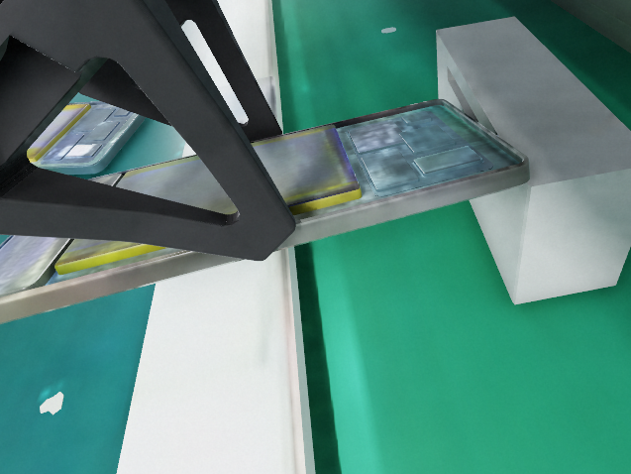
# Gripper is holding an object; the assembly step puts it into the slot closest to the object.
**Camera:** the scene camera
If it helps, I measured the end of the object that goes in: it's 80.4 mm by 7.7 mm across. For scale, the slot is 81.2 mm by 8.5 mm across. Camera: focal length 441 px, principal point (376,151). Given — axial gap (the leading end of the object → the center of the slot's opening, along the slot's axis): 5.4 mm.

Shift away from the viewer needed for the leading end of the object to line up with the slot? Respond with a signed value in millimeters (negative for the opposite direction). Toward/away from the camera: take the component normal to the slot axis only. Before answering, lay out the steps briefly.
Leading end at (480,131), slot at (470,115)
Gap along the axis ≈ 5.4 mm
Pushed straight in, it lands at (494,128)
Its miss has a component of 21.2 px toward the viewer
Scale that way ≈ 0.66 px/mm
Offset = 21.2 / 0.66 = 32.1 mm
Answer: 32.1
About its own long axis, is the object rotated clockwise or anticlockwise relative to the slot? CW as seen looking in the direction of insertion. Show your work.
Across its leading end, its midline runs from (479,122) to (481,140)
Matched to the slot, that would run from (481,123) to (480,139)
So it's rolled about 16° anticlockwise
Answer: Anticlockwise
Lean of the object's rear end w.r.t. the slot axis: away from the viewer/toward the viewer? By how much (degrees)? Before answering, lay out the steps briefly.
If it were straight, the object would be seen about 75° from end-on
It's seen about 69° from end-on
Its rear end leans 75 - 69 = 6° toward the viewer, so its leading end points away from the viewer
Answer: 6° toward
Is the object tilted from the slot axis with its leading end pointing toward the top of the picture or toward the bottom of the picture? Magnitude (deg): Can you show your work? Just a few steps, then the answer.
Leading end at (480,131)
50 mm back along its center line: (353,162)
If it were straight, that would be at (351,154)
The difference has a component of 7.4 px toward the bottom of the picture
At about 2.68 px/mm, that's 7.4 / 2.68 = 2.8 mm
Its rear end leans asin(2.8 / 50) = 3° that way, so its leading end points toward the top of the picture
Answer: 3° up
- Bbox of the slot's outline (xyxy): [447, 65, 503, 181]
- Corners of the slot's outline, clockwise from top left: (447,65), (503,165), (501,181), (447,79)
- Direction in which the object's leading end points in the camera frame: [0.96, -0.23, 0.13]
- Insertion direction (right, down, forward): [0.98, -0.18, 0.03]
